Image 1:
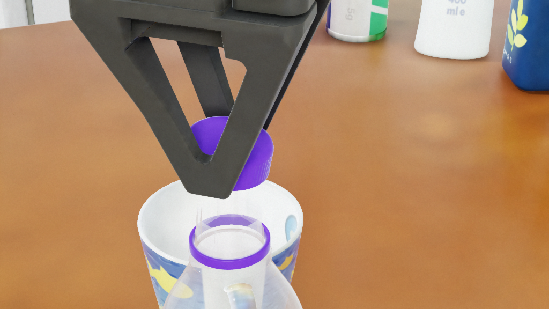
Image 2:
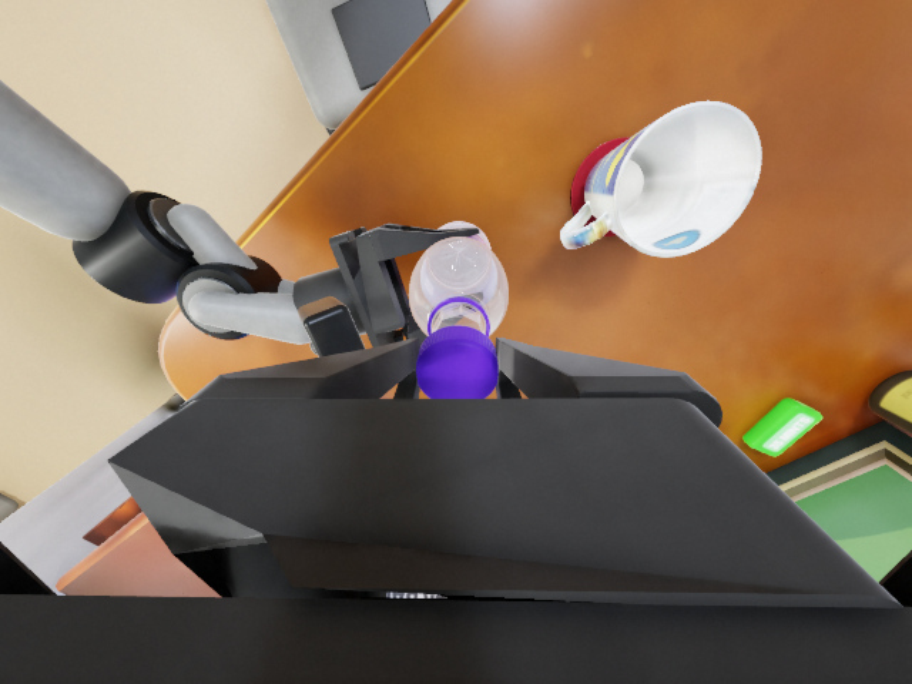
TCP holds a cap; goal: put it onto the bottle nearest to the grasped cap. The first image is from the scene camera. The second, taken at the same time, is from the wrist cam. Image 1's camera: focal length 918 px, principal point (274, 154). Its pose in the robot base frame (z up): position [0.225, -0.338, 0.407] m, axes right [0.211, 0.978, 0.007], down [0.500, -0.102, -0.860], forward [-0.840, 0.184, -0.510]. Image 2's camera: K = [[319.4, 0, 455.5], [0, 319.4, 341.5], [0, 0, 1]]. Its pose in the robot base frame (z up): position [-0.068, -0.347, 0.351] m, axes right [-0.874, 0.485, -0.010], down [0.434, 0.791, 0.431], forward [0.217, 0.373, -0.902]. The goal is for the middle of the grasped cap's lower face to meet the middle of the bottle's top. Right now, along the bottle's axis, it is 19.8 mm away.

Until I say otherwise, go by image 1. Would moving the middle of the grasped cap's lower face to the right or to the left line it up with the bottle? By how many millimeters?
right, 0.7 mm
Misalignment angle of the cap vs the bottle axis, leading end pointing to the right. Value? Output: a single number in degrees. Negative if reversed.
-7
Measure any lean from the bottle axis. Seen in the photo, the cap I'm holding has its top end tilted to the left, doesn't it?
No
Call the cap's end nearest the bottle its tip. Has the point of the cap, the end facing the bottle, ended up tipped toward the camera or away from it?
Away from it
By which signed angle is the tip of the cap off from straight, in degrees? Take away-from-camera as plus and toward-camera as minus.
+3°
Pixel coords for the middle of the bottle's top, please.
(229, 213)
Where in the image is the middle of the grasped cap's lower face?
(226, 165)
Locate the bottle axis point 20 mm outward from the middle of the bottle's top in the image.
(228, 165)
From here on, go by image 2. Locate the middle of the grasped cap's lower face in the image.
(457, 358)
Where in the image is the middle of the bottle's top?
(458, 338)
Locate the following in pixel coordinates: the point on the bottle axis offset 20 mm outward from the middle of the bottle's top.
(458, 360)
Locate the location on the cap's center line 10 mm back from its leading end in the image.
(457, 375)
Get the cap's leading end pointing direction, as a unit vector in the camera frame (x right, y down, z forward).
[0.01, -0.55, 0.83]
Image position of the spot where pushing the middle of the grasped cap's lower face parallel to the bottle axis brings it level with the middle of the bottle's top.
(457, 336)
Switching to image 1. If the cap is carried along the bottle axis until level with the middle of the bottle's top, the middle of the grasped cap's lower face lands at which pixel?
(227, 214)
